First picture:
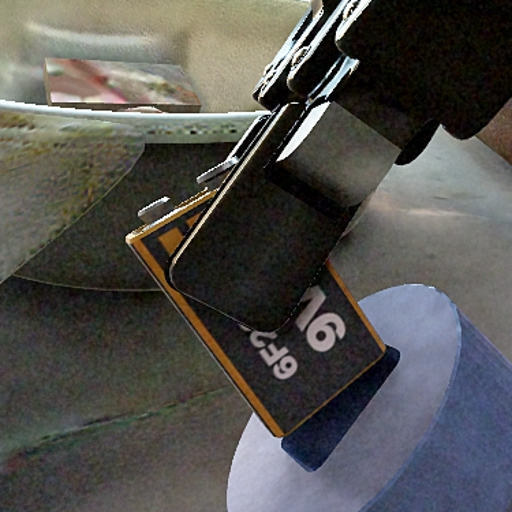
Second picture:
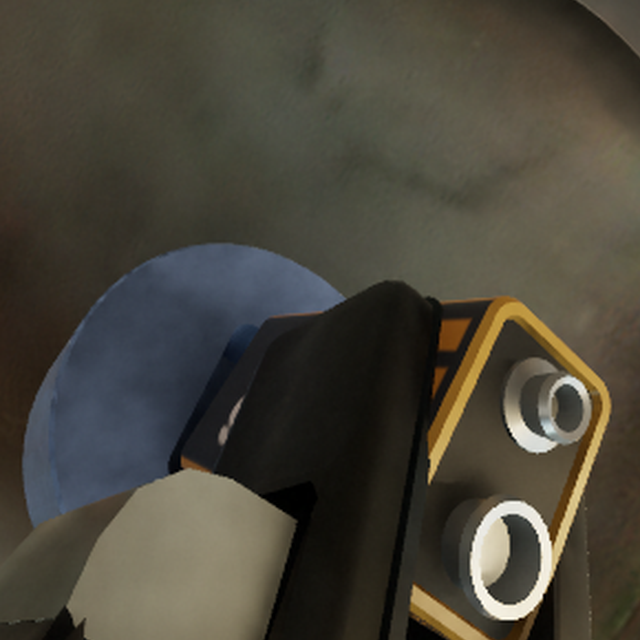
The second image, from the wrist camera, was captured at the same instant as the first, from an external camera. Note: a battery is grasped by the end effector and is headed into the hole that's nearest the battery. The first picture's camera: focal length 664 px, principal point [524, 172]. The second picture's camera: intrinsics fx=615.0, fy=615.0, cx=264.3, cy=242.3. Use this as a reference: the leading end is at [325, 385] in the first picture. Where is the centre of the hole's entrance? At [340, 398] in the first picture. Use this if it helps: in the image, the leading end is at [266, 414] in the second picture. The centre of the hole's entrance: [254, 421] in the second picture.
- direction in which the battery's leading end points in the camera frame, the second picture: [-0.44, 0.14, 0.89]
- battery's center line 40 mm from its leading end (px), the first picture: [210, 221]
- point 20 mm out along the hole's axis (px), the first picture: [271, 343]
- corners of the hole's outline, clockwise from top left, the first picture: [363, 333], [405, 353], [313, 477], [276, 443]
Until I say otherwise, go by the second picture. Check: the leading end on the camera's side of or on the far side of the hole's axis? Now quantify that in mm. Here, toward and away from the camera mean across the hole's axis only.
camera's side, 0.4 mm
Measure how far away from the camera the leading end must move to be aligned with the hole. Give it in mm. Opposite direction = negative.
0.4
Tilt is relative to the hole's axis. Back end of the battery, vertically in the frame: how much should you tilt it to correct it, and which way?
14.8°, up
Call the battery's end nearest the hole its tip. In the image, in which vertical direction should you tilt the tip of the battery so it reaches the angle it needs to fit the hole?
Down
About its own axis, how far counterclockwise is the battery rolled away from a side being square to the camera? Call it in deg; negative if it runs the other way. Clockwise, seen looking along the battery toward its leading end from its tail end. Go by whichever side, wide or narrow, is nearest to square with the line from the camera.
-21.1
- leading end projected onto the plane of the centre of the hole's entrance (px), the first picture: [342, 398]
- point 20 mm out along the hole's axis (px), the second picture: [322, 393]
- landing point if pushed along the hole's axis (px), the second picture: [251, 420]
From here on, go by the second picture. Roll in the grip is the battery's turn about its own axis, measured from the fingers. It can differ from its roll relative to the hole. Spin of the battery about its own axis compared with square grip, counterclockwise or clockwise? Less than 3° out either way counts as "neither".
neither
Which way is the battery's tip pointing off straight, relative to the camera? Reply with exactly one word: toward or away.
away
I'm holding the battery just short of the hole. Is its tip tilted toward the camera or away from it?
Away from the camera.
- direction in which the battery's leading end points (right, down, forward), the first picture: [0.46, 0.85, 0.26]
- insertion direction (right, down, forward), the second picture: [-0.44, 0.41, 0.80]
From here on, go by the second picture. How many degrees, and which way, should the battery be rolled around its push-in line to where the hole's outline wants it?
2.6° counterclockwise.
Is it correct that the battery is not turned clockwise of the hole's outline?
No
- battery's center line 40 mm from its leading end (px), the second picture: [466, 461]
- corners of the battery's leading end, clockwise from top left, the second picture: [271, 307], [349, 372], [262, 527], [170, 463]
